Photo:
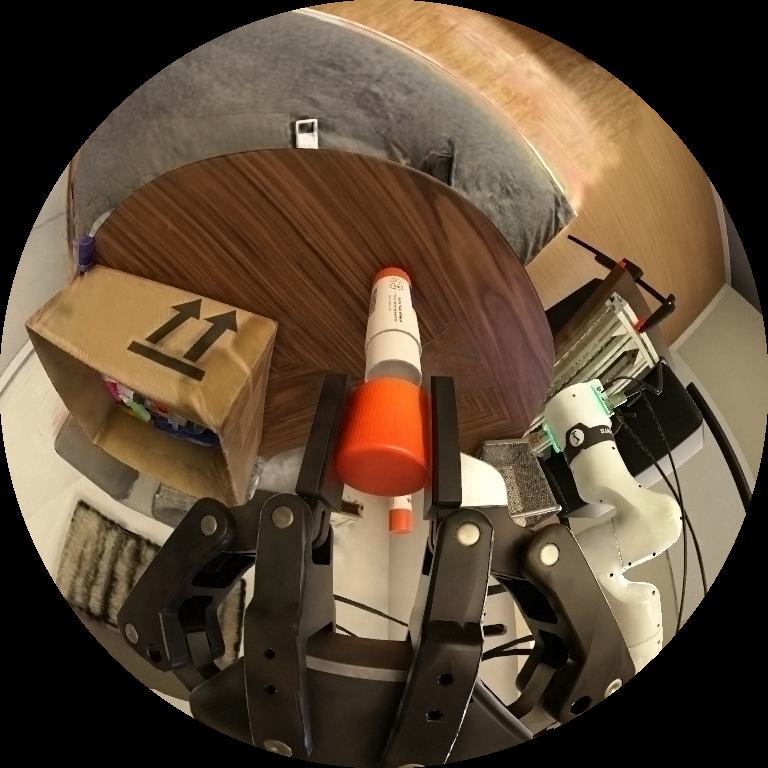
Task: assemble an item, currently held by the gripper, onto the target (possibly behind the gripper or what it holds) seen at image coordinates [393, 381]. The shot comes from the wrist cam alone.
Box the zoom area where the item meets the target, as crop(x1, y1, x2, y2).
crop(260, 250, 560, 550)
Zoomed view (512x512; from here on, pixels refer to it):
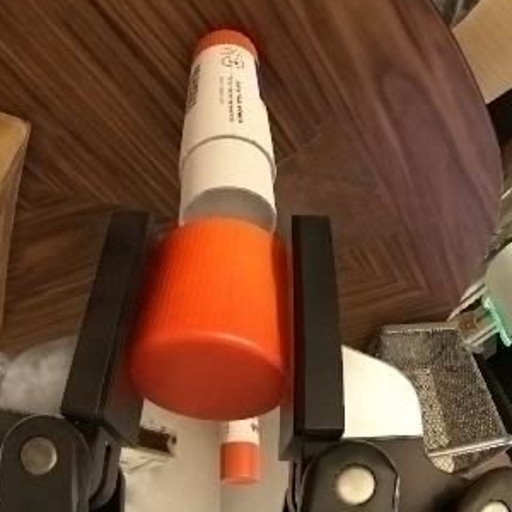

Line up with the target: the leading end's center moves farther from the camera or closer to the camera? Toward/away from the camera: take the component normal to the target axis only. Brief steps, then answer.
Leading end at (223, 271), target at (227, 224)
Gap along the axis ≈ 22.8 mm
Pushed straight on, it lands at (223, 194)
Its miss has a component of 29.7 px closer to the camera
Scale that way ≈ 3.14 px/mm
Offset = 29.7 / 3.14 = 9.5 mm
So: Farther

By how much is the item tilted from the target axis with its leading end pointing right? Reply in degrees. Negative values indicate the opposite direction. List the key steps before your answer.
Leading end at (223, 271)
20 mm back along its center line: (211, 358)
If it were straight, that would be at (222, 364)
The difference has a component of 11.4 px left
At about 6.1 px/mm, that's 11.4 / 6.1 = 1.9 mm
Its tail end leans asin(1.9 / 20) = 5° that way, so its leading end points right
So: 5

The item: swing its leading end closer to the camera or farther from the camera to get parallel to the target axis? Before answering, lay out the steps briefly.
Leading end at (223, 271)
20 mm back along its center line: (211, 358)
If it were straight, that would be at (222, 364)
The difference has a component of 5.1 px closer to the camera
At about 2.84 px/mm, that's 5.1 / 2.84 = 1.8 mm
Its tail end leans asin(1.8 / 20) = 5° that way, so its leading end points farther from the camera
So: Closer
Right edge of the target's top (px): (276, 223)
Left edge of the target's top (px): (178, 224)
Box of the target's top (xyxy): [178, 186, 276, 256]
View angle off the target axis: 44°
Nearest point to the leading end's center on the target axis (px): (228, 300)
